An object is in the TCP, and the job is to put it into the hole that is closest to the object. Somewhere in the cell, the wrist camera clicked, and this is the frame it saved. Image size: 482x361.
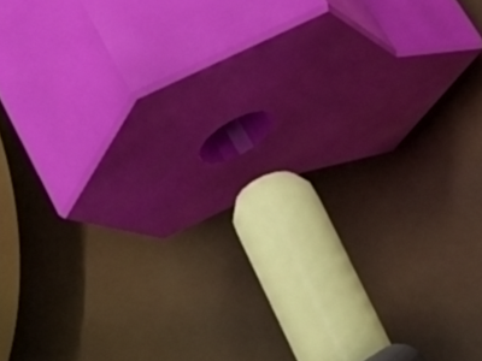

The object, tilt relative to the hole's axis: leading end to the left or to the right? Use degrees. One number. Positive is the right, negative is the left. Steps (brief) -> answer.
Leading end at (264, 186)
10 mm back along its center line: (312, 286)
If it were straight, that would be at (321, 286)
The difference has a component of 8.0 px to the left
At about 12.41 px/mm, that's 8.0 / 12.41 = 0.6 mm
Its tail end leans asin(0.6 / 10) = 3° that way, so its leading end points to the right
Answer: 3

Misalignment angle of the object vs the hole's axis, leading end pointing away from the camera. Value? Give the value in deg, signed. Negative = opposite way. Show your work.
If it were straight, the object would be seen about 69° from end-on
It's seen about 63° from end-on
Its tail end leans 69 - 63 = 6° nearer to the camera, so its leading end points further from the camera
Answer: 6

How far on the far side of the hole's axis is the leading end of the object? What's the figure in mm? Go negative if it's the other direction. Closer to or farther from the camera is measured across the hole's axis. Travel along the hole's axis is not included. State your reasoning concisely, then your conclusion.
Leading end at (264, 186), hole at (236, 137)
Gap along the axis ≈ 9.2 mm
Pushed straight in, it lands at (214, 100)
Its miss has a component of 43.1 px nearer to the camera
Scale that way ≈ 4.67 px/mm
Offset = 43.1 / 4.67 = 9.2 mm
Answer: -9.2

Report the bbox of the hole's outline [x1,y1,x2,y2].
[198, 110, 274, 163]

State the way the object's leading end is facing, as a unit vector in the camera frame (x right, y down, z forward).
[-0.37, -0.83, 0.41]

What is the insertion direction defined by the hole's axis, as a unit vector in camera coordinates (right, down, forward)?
[-0.46, -0.83, 0.32]
